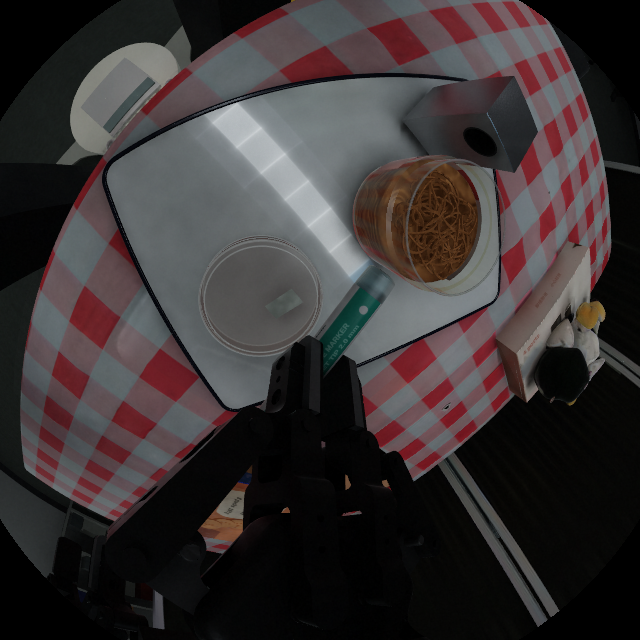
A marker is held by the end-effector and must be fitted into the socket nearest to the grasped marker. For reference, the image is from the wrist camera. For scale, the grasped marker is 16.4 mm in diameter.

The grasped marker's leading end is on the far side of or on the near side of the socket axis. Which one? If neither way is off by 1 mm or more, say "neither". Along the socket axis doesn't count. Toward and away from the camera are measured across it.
near side

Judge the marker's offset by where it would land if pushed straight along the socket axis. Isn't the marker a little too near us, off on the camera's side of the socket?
Yes

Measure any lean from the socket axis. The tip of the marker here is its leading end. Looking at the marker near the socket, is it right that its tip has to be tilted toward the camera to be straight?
Yes

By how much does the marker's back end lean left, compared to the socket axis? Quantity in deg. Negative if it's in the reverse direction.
-1

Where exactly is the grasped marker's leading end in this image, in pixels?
(383,273)

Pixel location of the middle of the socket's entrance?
(479,142)

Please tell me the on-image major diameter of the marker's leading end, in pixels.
33

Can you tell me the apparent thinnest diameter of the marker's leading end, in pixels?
4

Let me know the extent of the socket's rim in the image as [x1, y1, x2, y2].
[464, 128, 495, 155]

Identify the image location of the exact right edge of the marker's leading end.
(396,283)

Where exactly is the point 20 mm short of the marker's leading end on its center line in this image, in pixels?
(357,307)

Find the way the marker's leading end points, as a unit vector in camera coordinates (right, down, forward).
[0.60, -0.79, -0.15]

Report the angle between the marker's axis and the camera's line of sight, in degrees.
82

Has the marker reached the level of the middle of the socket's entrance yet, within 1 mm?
no

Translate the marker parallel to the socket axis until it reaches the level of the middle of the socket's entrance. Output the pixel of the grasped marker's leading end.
(486,134)

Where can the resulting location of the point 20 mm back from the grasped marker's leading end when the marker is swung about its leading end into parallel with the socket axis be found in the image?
(357,307)

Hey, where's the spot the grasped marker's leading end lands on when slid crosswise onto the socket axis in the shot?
(381,273)

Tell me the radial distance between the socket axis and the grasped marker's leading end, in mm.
10
